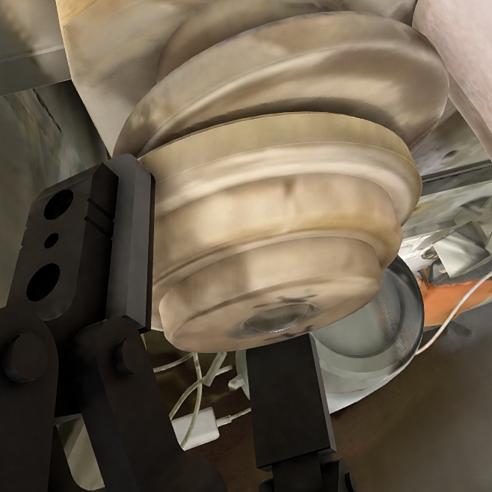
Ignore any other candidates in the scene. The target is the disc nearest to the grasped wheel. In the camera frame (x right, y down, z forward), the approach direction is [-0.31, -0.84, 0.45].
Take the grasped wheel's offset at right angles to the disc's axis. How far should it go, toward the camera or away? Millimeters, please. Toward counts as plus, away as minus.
+11.6 mm
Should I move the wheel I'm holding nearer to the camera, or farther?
I should move it nearer.
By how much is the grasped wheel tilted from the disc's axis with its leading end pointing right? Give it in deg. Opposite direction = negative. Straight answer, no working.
3
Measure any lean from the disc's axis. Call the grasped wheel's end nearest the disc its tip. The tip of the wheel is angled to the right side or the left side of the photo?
It is angled to the right side.
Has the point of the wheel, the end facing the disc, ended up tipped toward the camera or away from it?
Away from it
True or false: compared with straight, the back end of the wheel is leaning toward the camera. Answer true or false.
true
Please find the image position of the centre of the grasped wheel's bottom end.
(251, 211)
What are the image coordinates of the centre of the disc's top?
(290, 162)
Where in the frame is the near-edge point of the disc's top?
(267, 63)
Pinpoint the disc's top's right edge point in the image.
(448, 106)
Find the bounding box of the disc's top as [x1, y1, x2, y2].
[120, 46, 449, 237]
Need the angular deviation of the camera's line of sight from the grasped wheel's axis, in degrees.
65°
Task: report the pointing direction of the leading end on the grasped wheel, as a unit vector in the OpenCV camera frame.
[-0.24, -0.82, 0.51]
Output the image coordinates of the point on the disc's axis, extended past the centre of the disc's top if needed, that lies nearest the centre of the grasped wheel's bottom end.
(296, 178)
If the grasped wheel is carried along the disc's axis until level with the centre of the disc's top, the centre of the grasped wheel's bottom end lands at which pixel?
(246, 196)
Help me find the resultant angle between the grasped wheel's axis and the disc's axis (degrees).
5°
